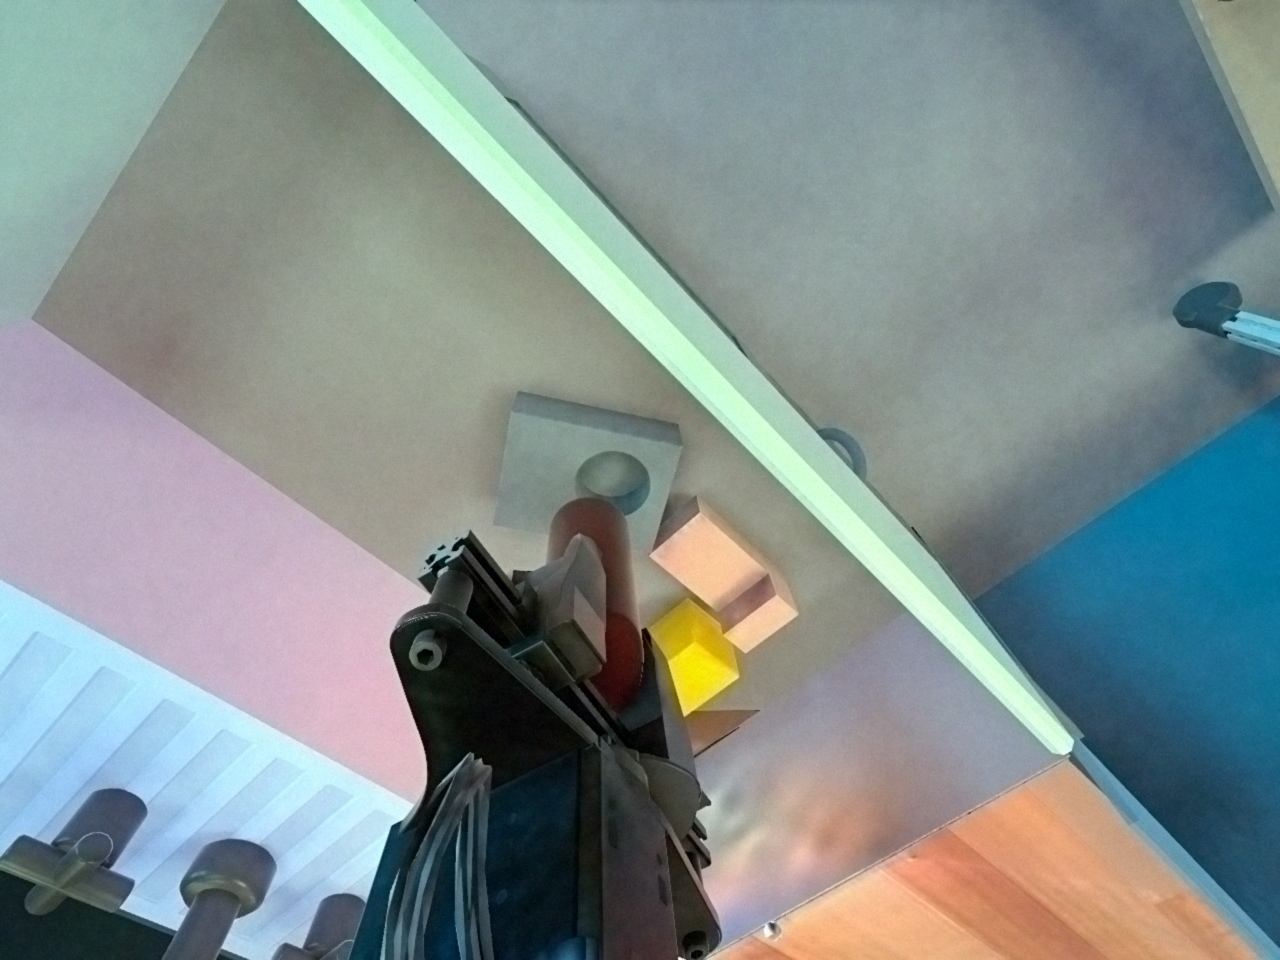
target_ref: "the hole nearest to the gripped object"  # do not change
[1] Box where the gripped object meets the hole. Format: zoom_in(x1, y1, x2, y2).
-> zoom_in(500, 440, 720, 660)
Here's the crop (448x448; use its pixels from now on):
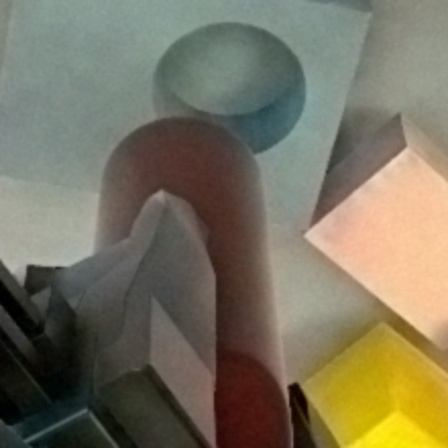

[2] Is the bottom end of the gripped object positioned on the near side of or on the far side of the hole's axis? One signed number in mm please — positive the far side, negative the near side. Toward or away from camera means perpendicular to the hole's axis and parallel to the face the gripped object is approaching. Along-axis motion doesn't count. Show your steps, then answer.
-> Leading end at x=182, y=187, hole at x=229, y=92
Gap along the axis ≈ 26.4 mm
Pushed straight in, it lands at x=186, y=110
Its miss has a component of 19.5 px to the far side
Scale that way ≈ 4.79 px/mm
Offset = 19.5 / 4.79 = 4.1 mm
Final answer: 4.1

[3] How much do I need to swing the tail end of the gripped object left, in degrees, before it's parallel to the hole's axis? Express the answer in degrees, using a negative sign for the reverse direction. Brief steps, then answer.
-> Leading end at x=182, y=187
10 mm back along its center line: x=182, y=216
If it were straight, that would be at x=180, y=220
The difference has a component of 1.7 px right
At about 6.28 px/mm, that's 1.7 / 6.28 = 0.3 mm
Its tail end leans asin(0.3 / 10) = 2° that way, so its leading end points left
Final answer: 2
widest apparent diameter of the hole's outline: 155 px
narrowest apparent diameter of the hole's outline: 136 px
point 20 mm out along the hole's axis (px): x=229, y=148
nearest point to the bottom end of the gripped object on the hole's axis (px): x=229, y=167
